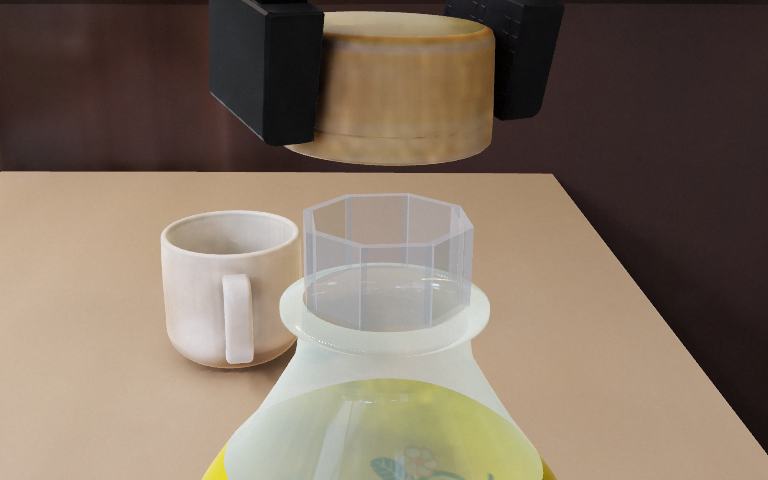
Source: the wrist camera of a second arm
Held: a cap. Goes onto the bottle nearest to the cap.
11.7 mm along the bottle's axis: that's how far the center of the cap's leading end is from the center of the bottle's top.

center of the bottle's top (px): (386, 217)
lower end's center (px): (382, 137)
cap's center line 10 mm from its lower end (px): (384, 68)
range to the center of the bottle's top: 13.6 cm
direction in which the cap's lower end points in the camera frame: [-0.03, 0.94, 0.34]
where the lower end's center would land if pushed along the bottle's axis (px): (380, 214)

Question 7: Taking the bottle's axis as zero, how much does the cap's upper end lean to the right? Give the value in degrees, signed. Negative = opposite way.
+1

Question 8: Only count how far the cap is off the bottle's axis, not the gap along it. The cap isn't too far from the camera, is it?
Yes, it is.

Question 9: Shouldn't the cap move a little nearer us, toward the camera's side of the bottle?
Yes
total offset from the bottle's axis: 1.9 mm
